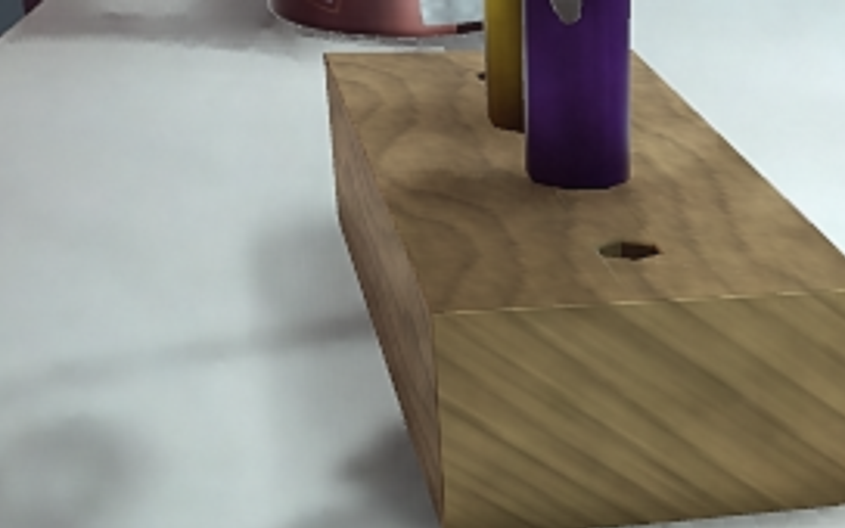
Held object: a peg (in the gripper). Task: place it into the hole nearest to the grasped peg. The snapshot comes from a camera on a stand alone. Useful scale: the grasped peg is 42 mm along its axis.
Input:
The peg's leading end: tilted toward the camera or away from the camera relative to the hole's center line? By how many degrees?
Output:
away, 5 deg
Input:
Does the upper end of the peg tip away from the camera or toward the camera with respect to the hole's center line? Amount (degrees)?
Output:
toward, 5 deg
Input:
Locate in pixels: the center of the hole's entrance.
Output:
[628, 248]
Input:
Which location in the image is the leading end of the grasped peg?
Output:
[570, 22]
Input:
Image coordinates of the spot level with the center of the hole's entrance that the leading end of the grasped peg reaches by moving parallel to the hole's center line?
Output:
[576, 234]
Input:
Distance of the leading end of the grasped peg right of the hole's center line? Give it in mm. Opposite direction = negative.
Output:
-5
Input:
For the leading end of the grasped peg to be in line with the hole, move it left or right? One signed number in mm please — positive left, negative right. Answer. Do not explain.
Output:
-5
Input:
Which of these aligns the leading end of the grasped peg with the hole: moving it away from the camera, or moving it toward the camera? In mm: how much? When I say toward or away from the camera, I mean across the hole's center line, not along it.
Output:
toward, 5 mm
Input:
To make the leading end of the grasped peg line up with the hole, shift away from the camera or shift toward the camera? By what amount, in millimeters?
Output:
toward, 5 mm
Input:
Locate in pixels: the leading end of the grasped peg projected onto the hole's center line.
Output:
[626, 33]
